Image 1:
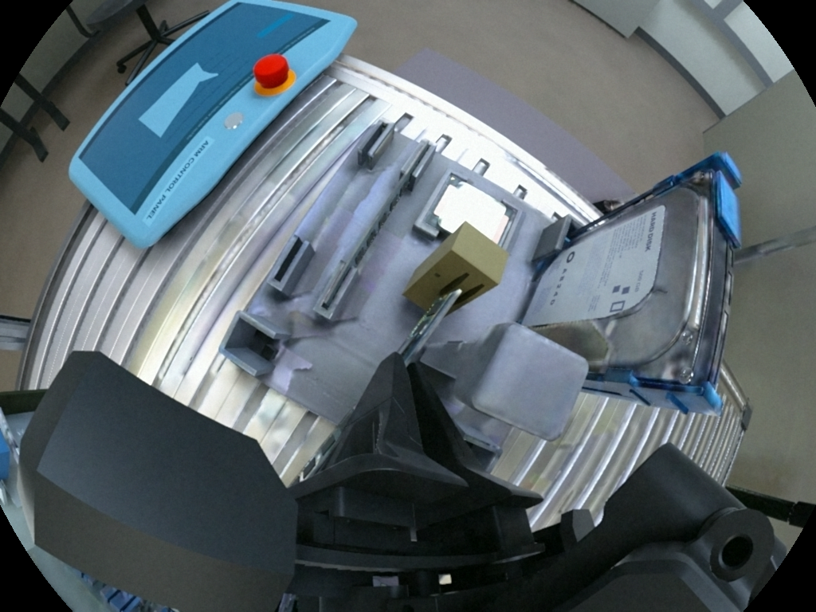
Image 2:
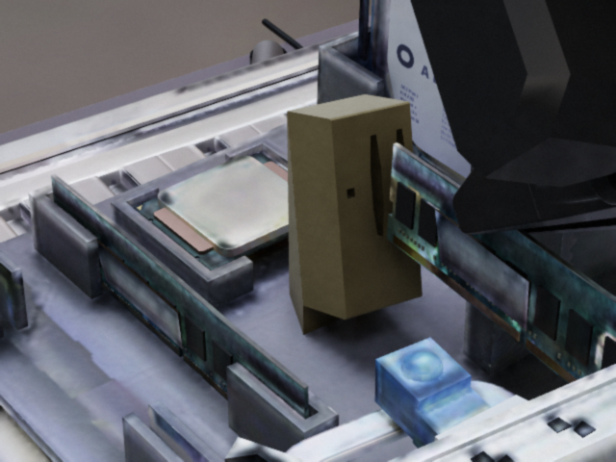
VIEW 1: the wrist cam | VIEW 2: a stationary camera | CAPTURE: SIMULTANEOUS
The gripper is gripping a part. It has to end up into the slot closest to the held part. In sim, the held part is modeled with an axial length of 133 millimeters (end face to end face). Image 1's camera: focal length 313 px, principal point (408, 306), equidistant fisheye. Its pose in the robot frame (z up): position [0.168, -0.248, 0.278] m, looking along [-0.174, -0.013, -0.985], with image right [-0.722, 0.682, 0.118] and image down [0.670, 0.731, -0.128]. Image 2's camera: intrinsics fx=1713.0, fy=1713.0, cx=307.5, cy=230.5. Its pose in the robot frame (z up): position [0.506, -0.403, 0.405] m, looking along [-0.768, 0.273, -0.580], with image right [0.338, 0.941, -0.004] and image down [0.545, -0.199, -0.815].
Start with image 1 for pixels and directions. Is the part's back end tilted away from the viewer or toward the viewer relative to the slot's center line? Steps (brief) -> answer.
If it were straight, the part would be seen about 57° from end-on
It's seen about 66° from end-on
Its back end leans 66 - 57 = 9° away from the viewer, so its leading end points toward the viewer
Answer: Away

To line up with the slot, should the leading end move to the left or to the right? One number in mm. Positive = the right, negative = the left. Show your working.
Leading end at (447, 295), slot at (452, 285)
Gap along the axis ≈ 6.9 mm
Pushed straight in, it lands at (451, 285)
Its miss has a component of 0.0 px to the left
Scale that way ≈ 1.88 px/mm
Offset = 0.0 / 1.88 = 0.0 mm
Answer: 0.0

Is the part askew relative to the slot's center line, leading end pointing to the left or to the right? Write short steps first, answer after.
Leading end at (447, 295)
50 mm back along its center line: (388, 373)
If it were straight, that would be at (408, 381)
The difference has a component of 22.5 px to the left
At about 2.17 px/mm, that's 22.5 / 2.17 = 10.4 mm
Its back end leans asin(10.4 / 50) = 12° that way, so its leading end points to the right
Answer: Right

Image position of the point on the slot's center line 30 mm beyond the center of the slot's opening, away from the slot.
(431, 332)

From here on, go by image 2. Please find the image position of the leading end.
(391, 191)

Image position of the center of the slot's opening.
(377, 186)

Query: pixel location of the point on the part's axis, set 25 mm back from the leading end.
(436, 224)

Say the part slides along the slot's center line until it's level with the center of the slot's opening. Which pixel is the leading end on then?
(377, 187)

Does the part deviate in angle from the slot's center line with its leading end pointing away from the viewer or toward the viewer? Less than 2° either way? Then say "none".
Away

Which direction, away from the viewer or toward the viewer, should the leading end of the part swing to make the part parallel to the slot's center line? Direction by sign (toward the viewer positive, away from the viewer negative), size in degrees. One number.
3

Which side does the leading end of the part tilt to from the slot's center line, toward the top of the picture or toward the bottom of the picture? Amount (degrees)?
15° up

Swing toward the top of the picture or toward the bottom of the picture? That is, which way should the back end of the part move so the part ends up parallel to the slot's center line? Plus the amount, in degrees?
15° up
